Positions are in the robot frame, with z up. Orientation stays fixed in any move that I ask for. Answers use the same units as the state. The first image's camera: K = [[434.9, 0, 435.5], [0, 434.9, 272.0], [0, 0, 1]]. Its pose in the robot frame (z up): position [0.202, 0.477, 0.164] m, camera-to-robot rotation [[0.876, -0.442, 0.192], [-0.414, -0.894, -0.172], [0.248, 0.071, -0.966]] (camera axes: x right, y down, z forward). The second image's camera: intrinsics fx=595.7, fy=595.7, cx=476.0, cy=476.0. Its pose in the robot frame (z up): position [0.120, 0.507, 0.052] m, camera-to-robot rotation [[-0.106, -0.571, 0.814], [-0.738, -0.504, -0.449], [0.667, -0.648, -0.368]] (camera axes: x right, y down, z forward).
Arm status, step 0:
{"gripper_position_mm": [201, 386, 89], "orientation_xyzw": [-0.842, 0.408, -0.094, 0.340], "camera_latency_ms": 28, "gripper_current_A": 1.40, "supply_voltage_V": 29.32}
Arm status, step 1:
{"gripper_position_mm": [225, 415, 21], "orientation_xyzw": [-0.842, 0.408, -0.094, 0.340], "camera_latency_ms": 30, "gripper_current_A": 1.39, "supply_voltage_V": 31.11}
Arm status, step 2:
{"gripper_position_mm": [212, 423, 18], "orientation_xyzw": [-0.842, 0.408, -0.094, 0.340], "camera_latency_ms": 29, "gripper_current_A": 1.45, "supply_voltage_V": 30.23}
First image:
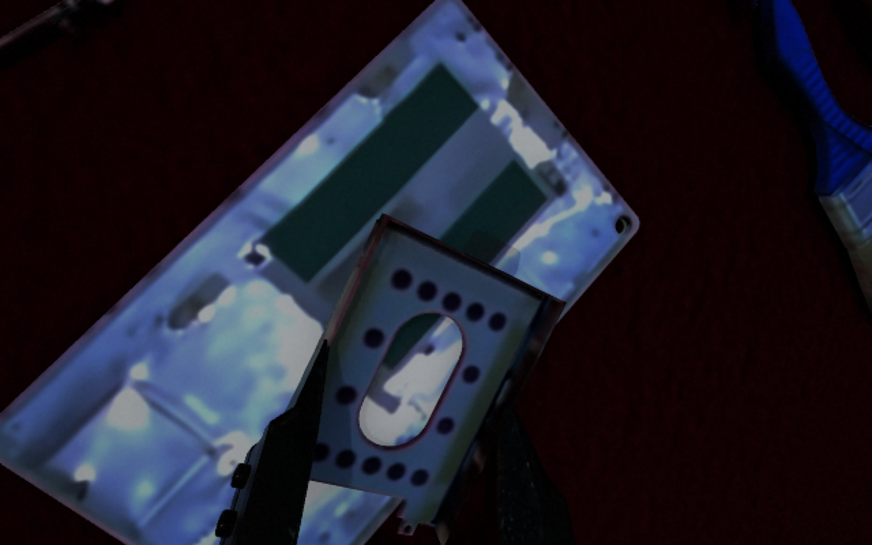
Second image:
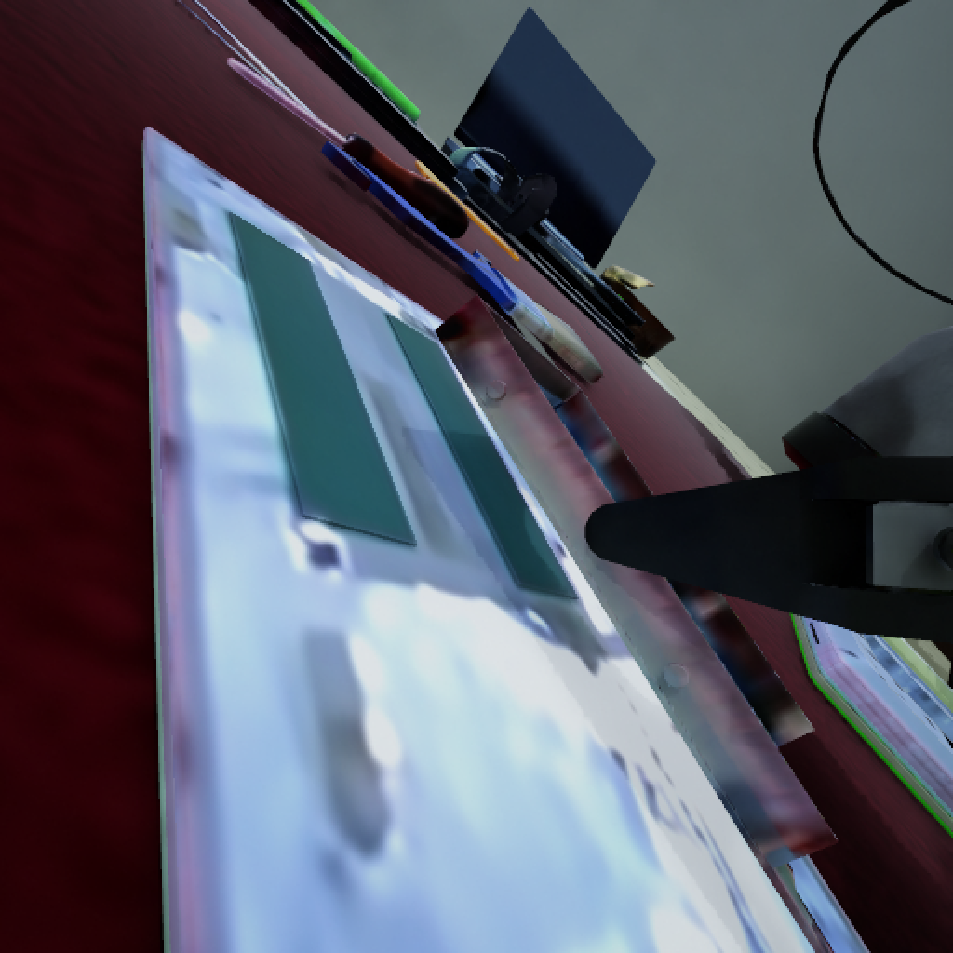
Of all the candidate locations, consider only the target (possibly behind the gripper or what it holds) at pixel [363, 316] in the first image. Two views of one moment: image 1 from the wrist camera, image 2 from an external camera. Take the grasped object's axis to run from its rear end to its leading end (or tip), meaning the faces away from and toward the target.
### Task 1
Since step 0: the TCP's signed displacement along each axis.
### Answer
[11, 37, -71]
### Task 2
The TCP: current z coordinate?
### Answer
18
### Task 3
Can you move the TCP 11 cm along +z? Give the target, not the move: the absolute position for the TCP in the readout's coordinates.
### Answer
[212, 423, 128]
